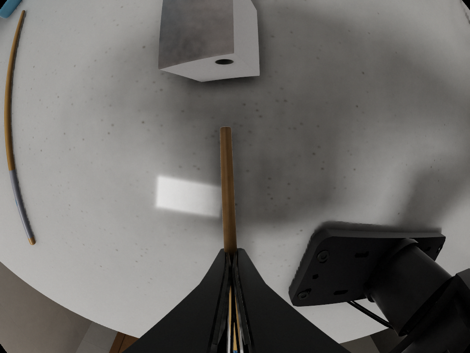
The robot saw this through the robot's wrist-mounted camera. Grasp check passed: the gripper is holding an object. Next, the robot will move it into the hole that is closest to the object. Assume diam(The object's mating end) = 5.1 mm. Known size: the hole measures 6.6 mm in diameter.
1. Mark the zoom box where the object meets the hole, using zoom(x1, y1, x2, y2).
zoom(150, 40, 340, 230)
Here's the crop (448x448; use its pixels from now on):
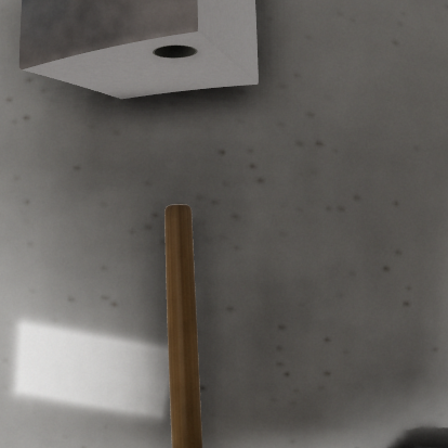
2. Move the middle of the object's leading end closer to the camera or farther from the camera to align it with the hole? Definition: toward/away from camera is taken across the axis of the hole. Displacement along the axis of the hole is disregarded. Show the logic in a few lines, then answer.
Leading end at (177, 204), hole at (175, 51)
Gap along the axis ≈ 25.3 mm
Pushed straight in, it lands at (175, 47)
Its miss has a component of 3.9 px closer to the camera
Scale that way ≈ 1.87 px/mm
Offset = 3.9 / 1.87 = 2.1 mm
=> farther
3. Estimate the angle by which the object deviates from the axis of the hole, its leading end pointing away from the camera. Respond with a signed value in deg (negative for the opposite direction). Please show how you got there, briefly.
If it were straight, the object would be seen about 91° from end-on
It's seen about 93° from end-on
Its back end leans 93 - 91 = 2° farther from the camera, so its leading end points closer to the camera
=> -2
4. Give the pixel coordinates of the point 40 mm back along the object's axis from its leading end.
(186, 432)
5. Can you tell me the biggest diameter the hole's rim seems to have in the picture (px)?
41 px
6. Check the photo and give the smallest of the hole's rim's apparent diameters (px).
12 px
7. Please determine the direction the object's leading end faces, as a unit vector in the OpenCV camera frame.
[-0.02, -0.95, -0.30]
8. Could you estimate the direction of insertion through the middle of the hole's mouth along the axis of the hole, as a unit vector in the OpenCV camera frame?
[-0.02, -0.97, -0.26]
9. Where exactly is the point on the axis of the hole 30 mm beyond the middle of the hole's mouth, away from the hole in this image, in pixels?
(178, 233)
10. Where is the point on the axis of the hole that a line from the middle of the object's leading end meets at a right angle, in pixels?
(177, 204)
